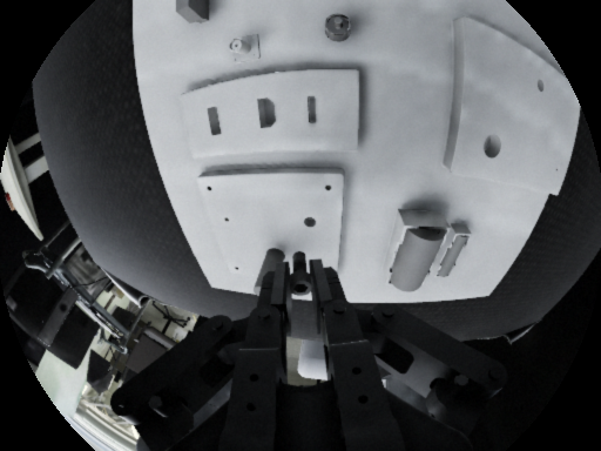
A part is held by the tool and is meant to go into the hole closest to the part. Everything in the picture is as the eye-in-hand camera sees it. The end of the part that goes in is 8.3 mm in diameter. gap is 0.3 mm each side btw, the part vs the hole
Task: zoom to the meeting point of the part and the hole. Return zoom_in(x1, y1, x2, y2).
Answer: zoom_in(250, 190, 370, 310)
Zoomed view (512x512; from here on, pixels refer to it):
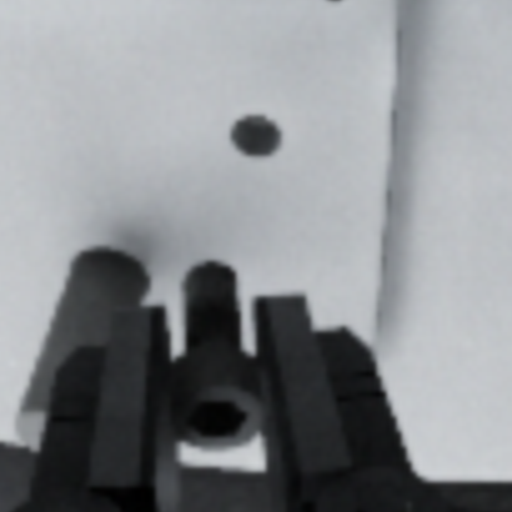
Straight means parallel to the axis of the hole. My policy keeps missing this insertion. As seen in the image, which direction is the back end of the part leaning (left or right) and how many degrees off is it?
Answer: Right, 10 degrees
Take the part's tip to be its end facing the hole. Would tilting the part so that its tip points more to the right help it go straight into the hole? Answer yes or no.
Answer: yes
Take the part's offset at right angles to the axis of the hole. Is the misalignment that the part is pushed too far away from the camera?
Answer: Yes
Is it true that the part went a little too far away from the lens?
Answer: Yes
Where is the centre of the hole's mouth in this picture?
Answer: (256, 136)
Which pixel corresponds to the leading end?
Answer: (209, 281)
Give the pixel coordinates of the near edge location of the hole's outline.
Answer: (261, 116)
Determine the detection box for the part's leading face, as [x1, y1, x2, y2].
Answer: [182, 259, 237, 301]
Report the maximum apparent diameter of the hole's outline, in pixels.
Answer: 51
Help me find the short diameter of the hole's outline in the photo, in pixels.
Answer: 41
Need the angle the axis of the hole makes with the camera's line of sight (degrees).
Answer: 37
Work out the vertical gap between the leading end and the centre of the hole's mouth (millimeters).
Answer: 31
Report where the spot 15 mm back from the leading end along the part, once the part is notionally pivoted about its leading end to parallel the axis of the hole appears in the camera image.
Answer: (193, 356)
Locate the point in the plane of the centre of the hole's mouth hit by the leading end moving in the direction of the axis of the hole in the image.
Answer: (236, 155)
